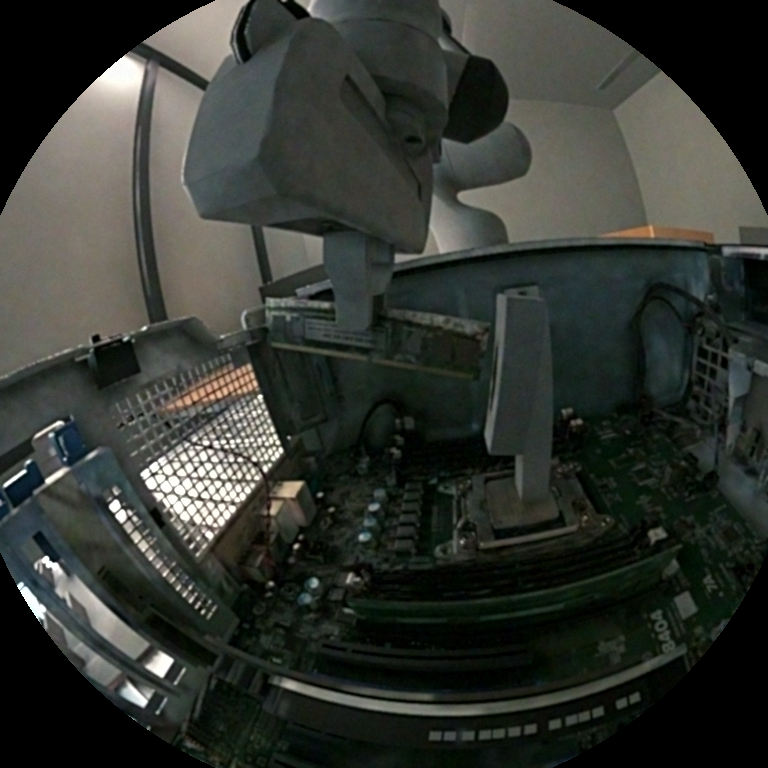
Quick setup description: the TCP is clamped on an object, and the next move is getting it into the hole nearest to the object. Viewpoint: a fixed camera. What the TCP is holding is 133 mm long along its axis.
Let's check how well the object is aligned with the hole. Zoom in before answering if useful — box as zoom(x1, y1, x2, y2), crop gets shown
zoom(220, 170, 540, 490)
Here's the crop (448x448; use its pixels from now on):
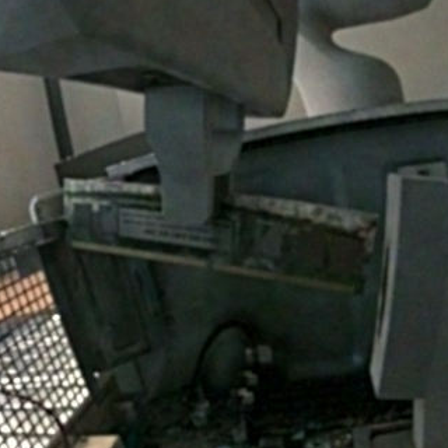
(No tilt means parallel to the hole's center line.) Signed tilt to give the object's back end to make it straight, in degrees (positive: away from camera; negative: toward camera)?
-4°
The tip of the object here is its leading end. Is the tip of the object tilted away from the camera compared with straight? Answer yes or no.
no
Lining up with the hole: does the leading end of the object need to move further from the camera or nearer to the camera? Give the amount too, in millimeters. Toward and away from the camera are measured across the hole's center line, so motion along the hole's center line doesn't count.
Unclear from this view: somewhere between 9.0 mm nearer and 2.0 mm further. A closer look or another angle would help.
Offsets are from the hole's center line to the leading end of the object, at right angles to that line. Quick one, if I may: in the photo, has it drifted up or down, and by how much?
Up, 13.4 mm
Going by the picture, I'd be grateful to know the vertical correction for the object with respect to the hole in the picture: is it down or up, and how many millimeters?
Down, 13.4 mm
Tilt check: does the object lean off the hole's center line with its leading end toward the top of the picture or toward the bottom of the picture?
Down
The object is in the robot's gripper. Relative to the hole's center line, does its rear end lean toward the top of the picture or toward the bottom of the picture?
Up
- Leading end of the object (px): (370, 256)
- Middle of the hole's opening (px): (383, 294)
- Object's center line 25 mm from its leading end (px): (304, 244)
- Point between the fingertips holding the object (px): (199, 220)
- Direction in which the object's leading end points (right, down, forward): [0.95, 0.18, -0.24]
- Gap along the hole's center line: 4.3 mm
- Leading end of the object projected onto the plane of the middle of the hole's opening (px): (381, 256)
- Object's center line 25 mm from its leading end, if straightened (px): (303, 254)
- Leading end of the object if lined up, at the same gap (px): (372, 293)
